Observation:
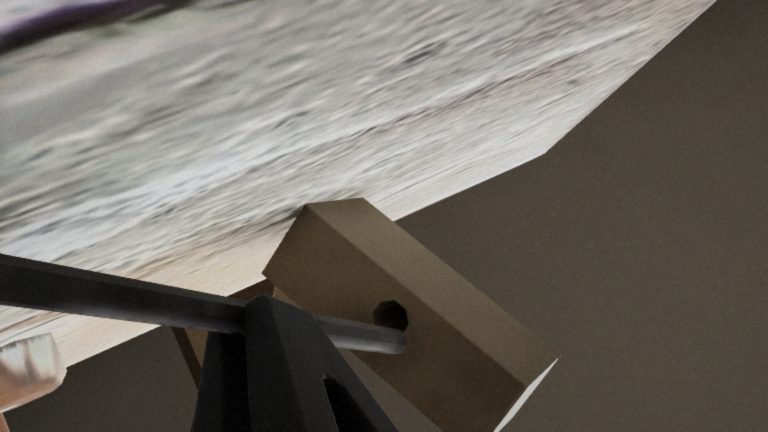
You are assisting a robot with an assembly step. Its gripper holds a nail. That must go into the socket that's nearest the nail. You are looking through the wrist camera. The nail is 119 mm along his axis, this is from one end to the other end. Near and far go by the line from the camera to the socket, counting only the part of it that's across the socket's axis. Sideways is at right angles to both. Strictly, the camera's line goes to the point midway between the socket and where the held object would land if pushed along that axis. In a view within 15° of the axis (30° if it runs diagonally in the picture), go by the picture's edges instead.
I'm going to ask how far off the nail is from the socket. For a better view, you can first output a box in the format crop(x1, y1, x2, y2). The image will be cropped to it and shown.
crop(330, 260, 500, 430)
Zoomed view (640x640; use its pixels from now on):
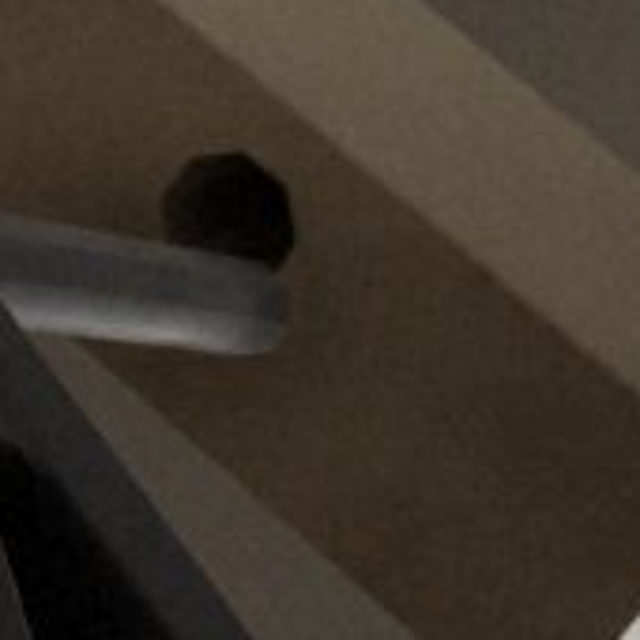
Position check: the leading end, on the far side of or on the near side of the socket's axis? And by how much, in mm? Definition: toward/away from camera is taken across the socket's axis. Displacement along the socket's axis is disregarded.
near side, 4.6 mm
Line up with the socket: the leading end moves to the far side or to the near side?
far side
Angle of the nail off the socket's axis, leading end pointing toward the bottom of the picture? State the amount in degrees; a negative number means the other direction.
14
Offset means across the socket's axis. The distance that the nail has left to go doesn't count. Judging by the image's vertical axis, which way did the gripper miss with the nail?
Down
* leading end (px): (252, 309)
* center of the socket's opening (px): (227, 223)
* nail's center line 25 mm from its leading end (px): (50, 277)
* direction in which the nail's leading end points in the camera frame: [0.41, 0.19, 0.89]
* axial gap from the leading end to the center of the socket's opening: 11.6 mm
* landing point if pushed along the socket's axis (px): (327, 271)
